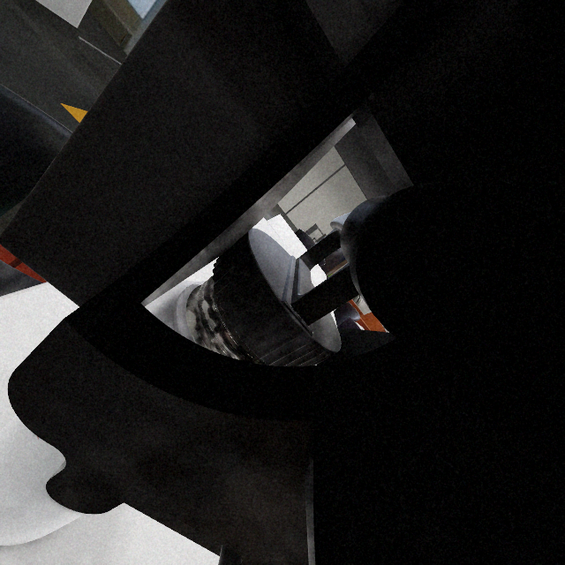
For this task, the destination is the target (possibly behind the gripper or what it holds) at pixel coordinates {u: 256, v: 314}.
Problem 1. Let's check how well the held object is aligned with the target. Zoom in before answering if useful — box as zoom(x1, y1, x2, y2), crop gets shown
zoom(160, 200, 390, 430)
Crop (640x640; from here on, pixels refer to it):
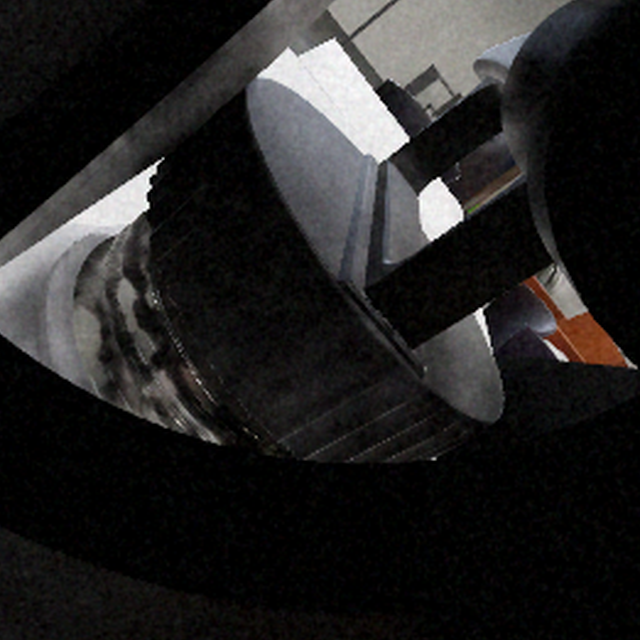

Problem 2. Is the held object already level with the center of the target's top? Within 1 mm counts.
No

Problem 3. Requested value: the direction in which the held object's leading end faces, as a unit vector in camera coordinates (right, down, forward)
[-0.77, 0.57, 0.28]

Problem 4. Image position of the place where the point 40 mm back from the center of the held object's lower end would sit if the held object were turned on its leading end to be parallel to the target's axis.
(475, 172)

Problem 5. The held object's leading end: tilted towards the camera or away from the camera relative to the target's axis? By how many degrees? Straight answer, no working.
Towards, 0.9°

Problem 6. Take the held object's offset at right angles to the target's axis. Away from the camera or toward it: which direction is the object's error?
Toward the camera.

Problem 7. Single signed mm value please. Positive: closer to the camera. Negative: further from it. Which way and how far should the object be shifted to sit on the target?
-2.6

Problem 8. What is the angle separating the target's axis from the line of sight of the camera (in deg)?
63.0°

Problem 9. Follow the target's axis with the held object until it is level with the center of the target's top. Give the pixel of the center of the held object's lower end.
(264, 324)

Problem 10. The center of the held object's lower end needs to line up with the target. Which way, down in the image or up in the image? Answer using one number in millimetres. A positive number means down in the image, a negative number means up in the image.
-0.4

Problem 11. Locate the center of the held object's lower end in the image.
(292, 304)

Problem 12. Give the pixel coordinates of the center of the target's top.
(268, 318)
